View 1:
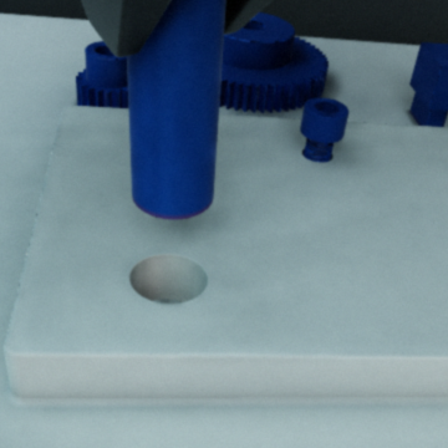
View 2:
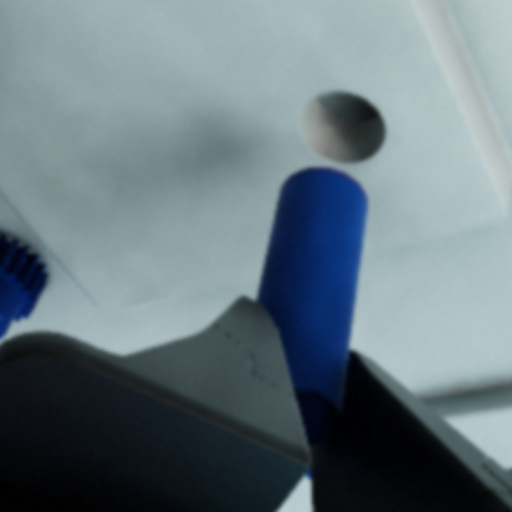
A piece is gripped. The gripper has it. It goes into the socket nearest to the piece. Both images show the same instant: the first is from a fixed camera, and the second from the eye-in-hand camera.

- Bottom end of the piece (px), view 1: (173, 196)
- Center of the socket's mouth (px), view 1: (169, 277)
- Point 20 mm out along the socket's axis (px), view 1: (172, 200)
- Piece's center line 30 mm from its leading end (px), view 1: (174, 51)
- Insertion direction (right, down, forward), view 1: [-0.11, 0.76, 0.64]
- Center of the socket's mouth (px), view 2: (341, 128)
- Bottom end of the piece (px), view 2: (323, 200)
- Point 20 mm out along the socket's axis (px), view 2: (323, 196)
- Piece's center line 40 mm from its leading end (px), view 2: (293, 371)
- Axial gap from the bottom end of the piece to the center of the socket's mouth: 21 mm
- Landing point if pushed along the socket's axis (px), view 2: (343, 128)
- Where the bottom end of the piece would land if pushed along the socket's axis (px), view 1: (169, 278)
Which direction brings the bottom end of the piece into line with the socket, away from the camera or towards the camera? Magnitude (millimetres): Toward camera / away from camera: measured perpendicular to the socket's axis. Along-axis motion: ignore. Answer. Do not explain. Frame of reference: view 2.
0 mm
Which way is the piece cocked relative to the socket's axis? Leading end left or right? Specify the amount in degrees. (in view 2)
Left, 4 deg
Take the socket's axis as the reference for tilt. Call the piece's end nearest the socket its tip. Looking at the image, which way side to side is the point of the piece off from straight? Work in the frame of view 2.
Left
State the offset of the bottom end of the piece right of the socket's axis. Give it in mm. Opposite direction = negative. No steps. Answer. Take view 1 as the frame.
0
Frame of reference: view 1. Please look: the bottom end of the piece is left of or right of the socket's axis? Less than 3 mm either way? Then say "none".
none
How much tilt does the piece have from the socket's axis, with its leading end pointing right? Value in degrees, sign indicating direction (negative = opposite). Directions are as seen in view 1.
2
